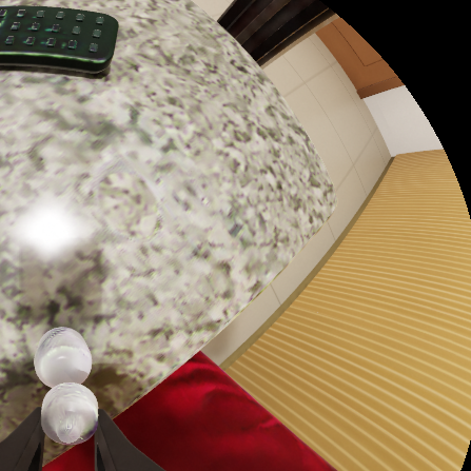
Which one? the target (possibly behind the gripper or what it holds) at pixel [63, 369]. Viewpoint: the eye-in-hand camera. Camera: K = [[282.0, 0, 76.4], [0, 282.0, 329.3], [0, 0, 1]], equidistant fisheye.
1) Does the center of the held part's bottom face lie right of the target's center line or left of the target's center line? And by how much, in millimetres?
right, 2 mm
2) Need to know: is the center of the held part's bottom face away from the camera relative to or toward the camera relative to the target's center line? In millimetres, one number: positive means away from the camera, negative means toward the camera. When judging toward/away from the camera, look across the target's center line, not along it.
7
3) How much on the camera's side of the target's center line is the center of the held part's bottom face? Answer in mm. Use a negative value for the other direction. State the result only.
-7
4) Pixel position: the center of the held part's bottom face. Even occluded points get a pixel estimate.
(70, 406)
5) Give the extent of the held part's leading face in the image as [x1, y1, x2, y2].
[43, 381, 97, 428]
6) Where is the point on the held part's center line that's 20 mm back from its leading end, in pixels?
(68, 433)
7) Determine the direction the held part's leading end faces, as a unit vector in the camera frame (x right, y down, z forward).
[0.01, -0.25, 0.97]
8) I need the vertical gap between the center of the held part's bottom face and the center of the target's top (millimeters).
22 mm
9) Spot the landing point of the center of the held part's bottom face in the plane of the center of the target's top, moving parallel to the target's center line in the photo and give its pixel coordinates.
(68, 383)
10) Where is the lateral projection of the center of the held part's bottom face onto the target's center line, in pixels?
(64, 391)
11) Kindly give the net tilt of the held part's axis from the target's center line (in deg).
5 deg
